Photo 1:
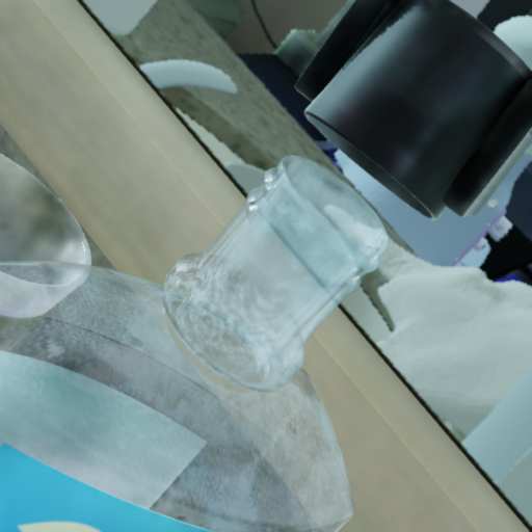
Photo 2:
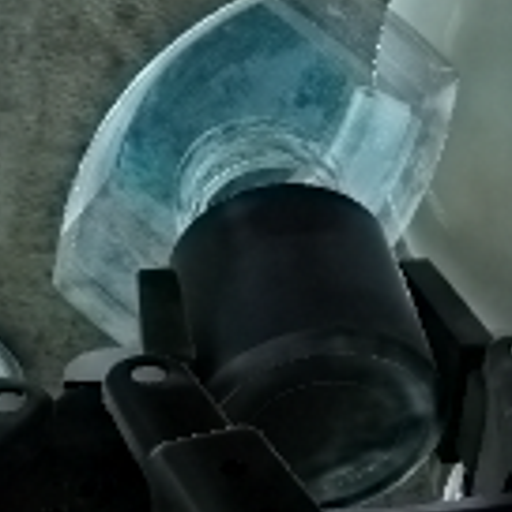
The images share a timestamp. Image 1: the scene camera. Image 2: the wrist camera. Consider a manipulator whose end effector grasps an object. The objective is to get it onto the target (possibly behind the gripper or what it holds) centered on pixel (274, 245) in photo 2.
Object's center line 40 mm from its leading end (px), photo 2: x=319, y=429
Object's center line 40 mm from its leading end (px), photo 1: x=471, y=43
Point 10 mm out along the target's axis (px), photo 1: x=362, y=173
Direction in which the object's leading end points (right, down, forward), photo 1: [-0.64, 0.77, 0.02]
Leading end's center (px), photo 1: x=368, y=167
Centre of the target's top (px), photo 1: x=337, y=201
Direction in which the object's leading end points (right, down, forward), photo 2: [-0.03, -0.54, 0.84]
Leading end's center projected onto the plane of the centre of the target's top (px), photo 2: x=275, y=261
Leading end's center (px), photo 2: x=280, y=276

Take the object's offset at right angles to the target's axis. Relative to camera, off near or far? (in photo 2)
Far

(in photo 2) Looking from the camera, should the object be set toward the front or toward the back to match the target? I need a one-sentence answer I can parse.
It should be set toward the front.

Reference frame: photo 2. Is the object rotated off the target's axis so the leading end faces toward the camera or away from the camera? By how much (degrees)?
Toward, 21°

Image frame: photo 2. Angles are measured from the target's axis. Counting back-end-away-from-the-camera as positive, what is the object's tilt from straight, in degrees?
21 degrees
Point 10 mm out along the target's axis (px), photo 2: x=278, y=258
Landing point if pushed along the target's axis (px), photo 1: x=340, y=199

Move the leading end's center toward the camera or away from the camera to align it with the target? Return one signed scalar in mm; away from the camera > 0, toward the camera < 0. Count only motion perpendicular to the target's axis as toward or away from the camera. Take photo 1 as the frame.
-3.1

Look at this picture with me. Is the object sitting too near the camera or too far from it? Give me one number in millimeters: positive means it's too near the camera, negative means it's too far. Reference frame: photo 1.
-3.1 mm

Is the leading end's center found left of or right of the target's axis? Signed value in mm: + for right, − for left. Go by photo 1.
+0.2
